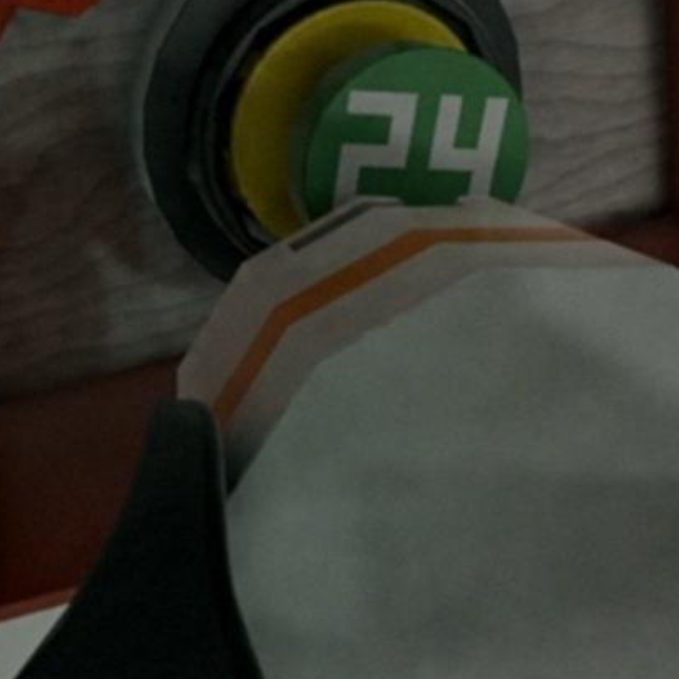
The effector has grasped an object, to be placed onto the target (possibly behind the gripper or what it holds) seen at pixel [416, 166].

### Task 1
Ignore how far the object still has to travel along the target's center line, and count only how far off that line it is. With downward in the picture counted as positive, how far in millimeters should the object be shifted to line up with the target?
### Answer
-31 mm
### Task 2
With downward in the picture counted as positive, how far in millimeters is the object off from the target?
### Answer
+31 mm
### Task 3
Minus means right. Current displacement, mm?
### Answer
5 mm
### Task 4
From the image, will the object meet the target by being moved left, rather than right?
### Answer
No
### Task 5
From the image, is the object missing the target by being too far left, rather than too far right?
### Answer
Yes
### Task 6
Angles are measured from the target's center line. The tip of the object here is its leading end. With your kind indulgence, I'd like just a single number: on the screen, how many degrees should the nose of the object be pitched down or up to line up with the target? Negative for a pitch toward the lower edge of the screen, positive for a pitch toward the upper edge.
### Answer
+5.4°
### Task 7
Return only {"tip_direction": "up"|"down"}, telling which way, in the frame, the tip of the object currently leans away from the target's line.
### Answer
{"tip_direction": "down"}
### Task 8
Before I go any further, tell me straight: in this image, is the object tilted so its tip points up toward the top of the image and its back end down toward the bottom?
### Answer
No
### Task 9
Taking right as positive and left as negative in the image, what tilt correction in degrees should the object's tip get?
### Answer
-5.3°
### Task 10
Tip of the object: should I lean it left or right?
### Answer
Left.
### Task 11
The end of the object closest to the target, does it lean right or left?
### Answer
It leans right.
